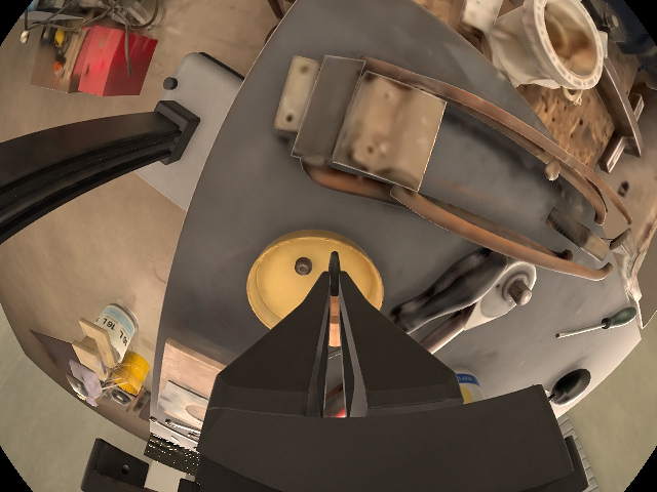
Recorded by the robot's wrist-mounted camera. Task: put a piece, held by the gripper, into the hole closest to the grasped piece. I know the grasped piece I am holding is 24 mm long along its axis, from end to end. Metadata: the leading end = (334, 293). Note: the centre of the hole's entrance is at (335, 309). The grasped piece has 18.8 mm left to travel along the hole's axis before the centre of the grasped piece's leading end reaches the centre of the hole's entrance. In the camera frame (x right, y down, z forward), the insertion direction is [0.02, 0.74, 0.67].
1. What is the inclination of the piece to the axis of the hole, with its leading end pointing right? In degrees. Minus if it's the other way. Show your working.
Leading end at (334, 293)
20 mm back along its center line: (334, 260)
If it were straight, that would be at (333, 263)
The difference has a component of 0.4 px right
At about 2.46 px/mm, that's 0.4 / 2.46 = 0.2 mm
Its rear end leans asin(0.2 / 20) = 1° that way, so its leading end points left
=> -1
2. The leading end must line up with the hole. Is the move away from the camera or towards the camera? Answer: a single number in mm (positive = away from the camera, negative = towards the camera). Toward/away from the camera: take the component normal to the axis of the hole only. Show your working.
Leading end at (334, 293), hole at (335, 309)
Gap along the axis ≈ 18.8 mm
Pushed straight in, it lands at (334, 315)
Its miss has a component of 6.2 px towards the camera
Scale that way ≈ 1.59 px/mm
Offset = 6.2 / 1.59 = 3.9 mm
=> 3.9
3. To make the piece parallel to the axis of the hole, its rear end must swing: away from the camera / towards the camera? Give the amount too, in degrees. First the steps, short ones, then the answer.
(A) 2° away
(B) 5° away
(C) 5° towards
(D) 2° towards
Leading end at (334, 293)
20 mm back along its center line: (334, 260)
If it were straight, that would be at (333, 263)
The difference has a component of 3.0 px away from the camera
At about 1.74 px/mm, that's 3.0 / 1.74 = 1.7 mm
Its rear end leans asin(1.7 / 20) = 5° that way, so its leading end points towards the camera
=> C
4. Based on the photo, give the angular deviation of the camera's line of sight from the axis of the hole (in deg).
34°
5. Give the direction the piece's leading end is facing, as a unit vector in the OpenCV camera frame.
[0.02, 0.80, 0.60]
